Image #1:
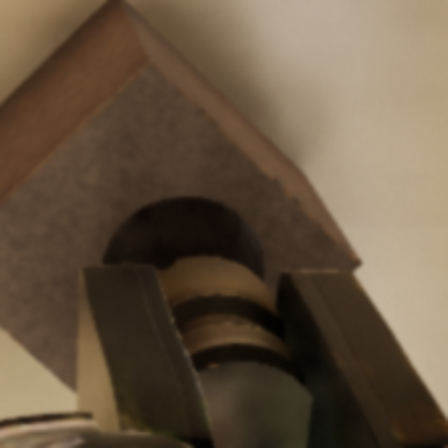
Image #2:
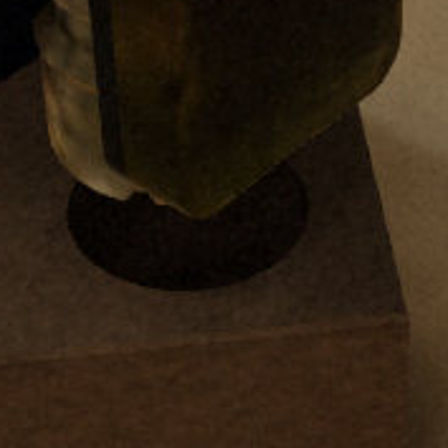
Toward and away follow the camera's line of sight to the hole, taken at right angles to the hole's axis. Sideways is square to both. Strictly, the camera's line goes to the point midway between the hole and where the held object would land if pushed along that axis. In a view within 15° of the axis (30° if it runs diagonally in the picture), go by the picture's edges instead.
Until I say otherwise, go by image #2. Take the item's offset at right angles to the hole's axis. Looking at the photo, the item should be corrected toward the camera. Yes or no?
No
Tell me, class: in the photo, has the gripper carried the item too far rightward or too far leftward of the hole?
It has carried it too far leftward.
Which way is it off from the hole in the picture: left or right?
Left
